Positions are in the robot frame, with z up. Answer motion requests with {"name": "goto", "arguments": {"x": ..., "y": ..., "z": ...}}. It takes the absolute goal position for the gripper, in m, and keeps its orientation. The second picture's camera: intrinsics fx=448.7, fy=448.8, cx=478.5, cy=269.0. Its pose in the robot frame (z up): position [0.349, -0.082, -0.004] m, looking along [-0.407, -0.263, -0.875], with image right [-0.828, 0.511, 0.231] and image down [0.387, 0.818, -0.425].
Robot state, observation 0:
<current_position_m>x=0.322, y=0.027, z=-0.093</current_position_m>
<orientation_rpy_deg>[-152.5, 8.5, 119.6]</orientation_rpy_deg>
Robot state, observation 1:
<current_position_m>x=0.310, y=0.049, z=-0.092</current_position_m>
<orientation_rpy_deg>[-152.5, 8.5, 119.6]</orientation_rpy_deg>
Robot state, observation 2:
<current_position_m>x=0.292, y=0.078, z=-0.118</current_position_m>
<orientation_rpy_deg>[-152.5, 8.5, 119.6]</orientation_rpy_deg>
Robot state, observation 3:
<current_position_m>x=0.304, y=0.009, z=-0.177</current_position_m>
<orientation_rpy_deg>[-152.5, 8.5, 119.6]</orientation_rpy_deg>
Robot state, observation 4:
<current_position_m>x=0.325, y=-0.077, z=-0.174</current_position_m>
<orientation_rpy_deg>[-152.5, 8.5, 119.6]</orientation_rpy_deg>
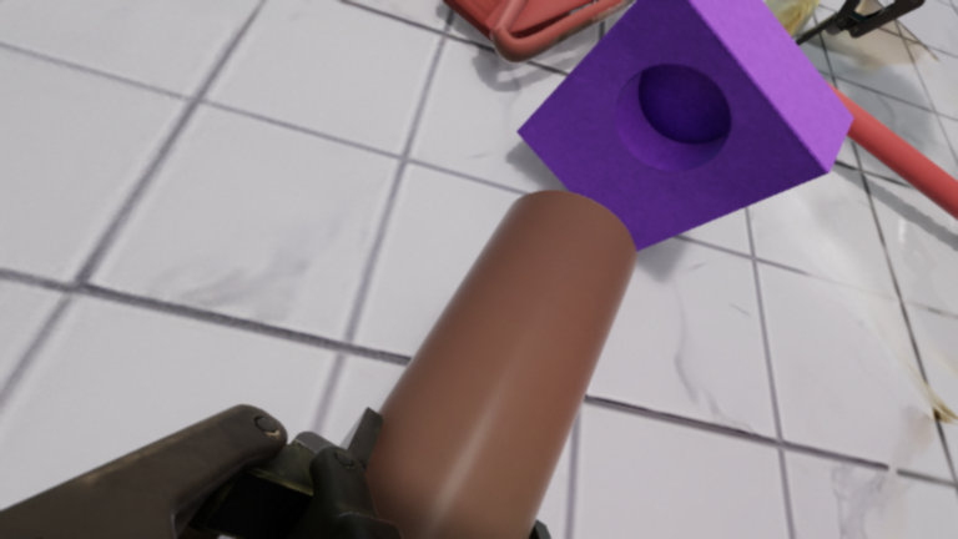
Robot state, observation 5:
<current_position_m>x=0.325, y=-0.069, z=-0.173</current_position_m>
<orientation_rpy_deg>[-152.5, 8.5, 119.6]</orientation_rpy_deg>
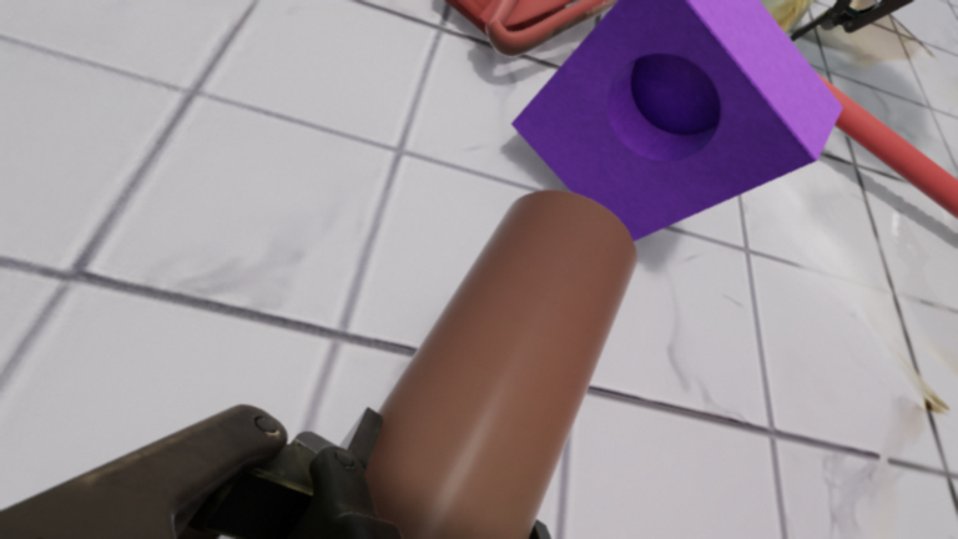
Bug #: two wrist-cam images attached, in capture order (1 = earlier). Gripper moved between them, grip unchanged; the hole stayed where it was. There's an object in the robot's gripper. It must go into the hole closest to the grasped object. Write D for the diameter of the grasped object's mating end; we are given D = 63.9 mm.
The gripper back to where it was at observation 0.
{"name": "goto", "arguments": {"x": 0.322, "y": 0.027, "z": -0.093}}
